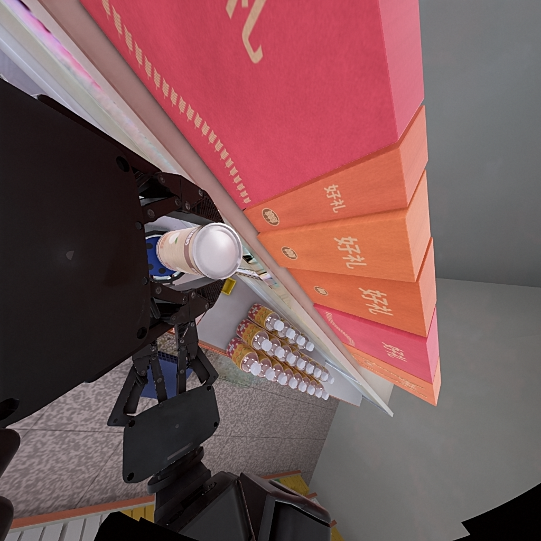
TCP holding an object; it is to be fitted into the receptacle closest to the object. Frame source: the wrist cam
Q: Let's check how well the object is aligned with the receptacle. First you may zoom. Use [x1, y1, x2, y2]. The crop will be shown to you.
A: [110, 160, 260, 310]
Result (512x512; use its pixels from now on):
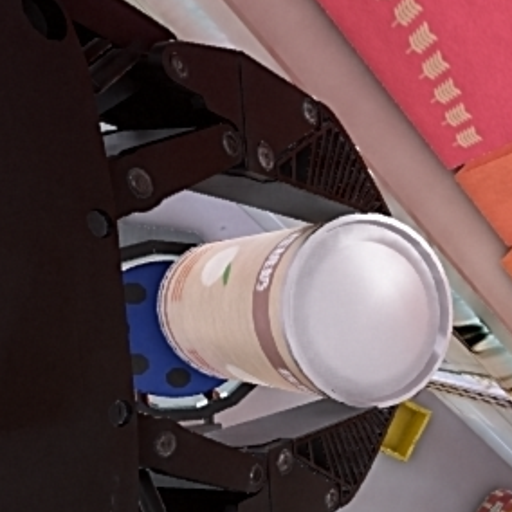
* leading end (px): [239, 310]
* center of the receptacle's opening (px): [176, 332]
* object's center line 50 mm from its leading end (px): [294, 311]
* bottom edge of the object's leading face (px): [243, 379]
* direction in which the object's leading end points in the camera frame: [-0.78, -0.08, 0.62]
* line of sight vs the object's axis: 22°

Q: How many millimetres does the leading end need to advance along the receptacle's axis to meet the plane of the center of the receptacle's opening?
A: Hard to tell when looking along the axis: about 3 to 32 mm. A side view would settle it.
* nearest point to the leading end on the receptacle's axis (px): [178, 333]
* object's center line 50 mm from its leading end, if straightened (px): [261, 310]
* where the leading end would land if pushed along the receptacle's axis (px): [236, 310]

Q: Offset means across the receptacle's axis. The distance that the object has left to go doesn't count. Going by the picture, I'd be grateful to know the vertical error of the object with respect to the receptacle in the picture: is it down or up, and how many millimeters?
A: Up, 9 mm

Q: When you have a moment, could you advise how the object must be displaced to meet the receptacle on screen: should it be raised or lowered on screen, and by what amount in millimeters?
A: Lowered, 9 mm

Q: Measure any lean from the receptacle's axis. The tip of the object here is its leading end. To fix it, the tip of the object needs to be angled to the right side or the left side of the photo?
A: It needs to be angled to the right side.

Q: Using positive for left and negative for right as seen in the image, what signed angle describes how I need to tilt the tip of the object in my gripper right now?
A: -14°

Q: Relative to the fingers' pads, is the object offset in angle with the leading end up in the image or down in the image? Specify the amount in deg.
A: 0°
